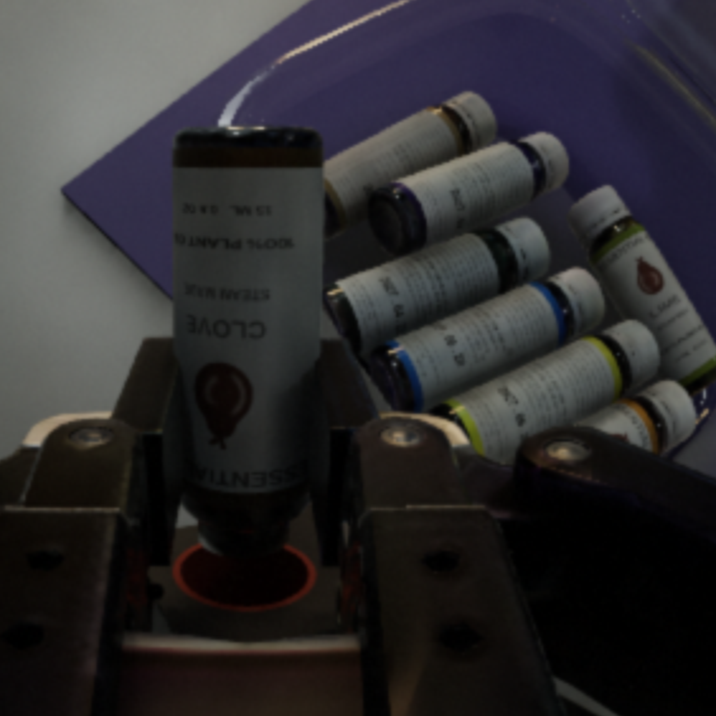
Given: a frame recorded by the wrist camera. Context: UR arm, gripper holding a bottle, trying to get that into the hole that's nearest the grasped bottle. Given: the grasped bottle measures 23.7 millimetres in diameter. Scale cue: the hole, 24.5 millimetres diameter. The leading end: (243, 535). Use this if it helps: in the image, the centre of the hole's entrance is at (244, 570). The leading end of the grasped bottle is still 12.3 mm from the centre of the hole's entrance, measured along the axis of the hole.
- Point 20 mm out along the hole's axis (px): (249, 479)
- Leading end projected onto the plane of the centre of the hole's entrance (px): (240, 591)
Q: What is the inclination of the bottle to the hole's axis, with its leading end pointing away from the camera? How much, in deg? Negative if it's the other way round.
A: 1
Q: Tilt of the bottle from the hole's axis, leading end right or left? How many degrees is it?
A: Right, 1 degree
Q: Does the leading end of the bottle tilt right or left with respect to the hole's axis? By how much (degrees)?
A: Right, 1 degree
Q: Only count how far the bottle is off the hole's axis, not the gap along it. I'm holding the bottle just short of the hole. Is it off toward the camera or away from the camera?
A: It's off toward the camera.
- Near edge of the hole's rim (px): (242, 606)
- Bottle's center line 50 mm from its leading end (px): (247, 254)
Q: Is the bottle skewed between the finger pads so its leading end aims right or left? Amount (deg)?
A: Left, 1 degree
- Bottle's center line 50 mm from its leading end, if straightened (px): (254, 254)
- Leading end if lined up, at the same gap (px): (247, 516)
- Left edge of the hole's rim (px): (180, 567)
